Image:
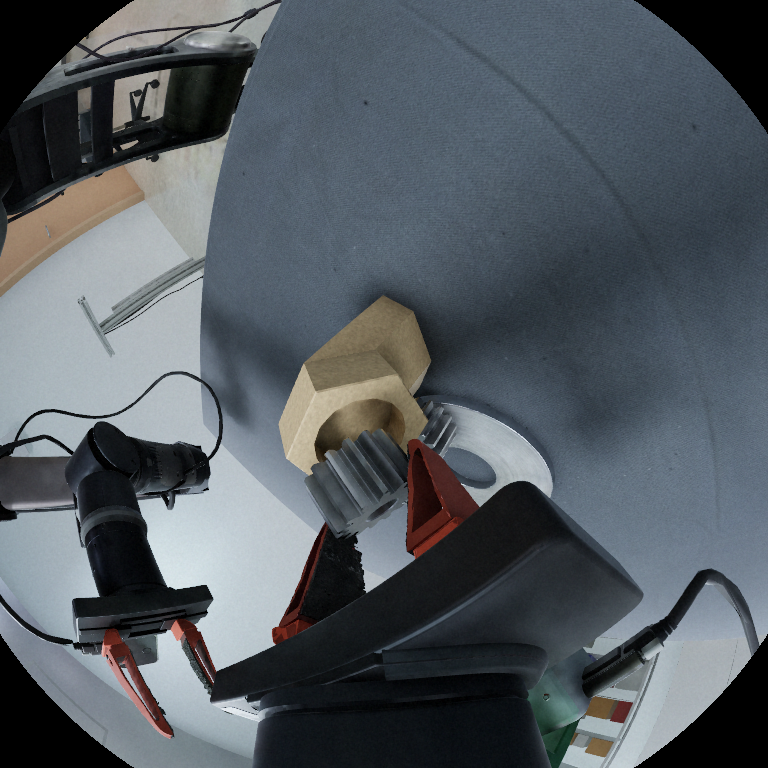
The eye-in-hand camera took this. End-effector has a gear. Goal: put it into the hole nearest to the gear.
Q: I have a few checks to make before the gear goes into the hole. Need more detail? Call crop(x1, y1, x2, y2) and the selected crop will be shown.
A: crop(220, 380, 460, 620)
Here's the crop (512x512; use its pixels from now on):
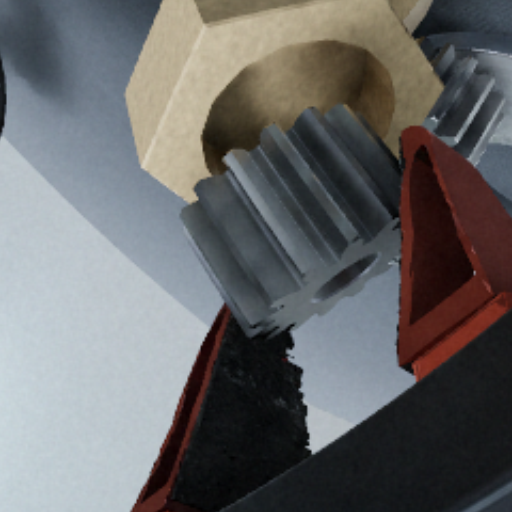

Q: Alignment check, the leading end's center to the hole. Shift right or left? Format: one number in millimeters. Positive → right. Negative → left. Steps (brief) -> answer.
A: Leading end at (273, 175), hole at (302, 128)
Gap along the axis ≈ 9.4 mm
Pushed straight in, it lands at (259, 145)
Its miss has a component of 46.2 px left
Scale that way ≈ 4.78 px/mm
Offset = 46.2 / 4.78 = 9.7 mm
=> 9.7

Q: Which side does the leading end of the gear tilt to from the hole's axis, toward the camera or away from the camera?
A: toward
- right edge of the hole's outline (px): (393, 82)
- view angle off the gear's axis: 68°
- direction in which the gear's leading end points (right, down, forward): [-0.57, -0.66, 0.49]
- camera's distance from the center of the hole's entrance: 14.2 cm
